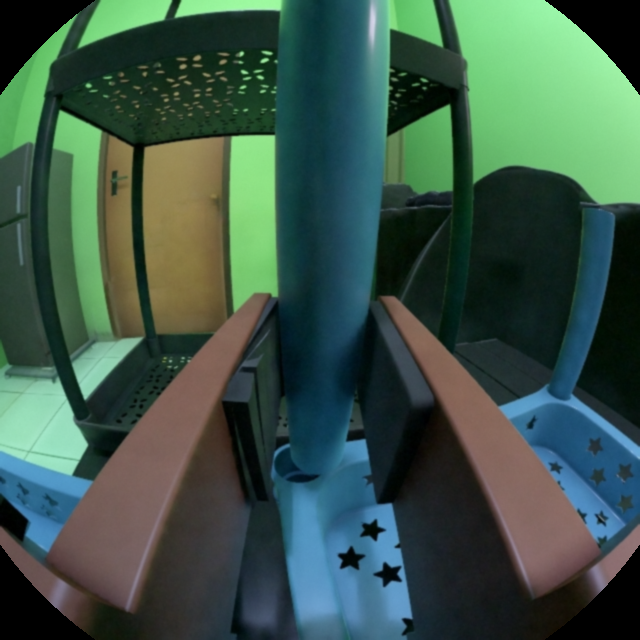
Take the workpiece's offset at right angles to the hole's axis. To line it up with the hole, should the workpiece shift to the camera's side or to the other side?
the other side
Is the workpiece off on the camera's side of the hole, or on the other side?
the camera's side
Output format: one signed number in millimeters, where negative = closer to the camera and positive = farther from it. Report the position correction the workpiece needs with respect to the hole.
5
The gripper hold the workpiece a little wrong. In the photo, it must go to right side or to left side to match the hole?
Left side
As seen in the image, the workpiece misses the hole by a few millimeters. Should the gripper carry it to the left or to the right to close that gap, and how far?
To the left, 6 mm
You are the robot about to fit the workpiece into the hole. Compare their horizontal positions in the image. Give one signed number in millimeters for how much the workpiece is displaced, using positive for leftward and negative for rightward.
-6 mm
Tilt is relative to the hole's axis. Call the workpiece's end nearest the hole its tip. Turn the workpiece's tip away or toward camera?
toward
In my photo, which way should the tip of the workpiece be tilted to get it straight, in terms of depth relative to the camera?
Toward the camera
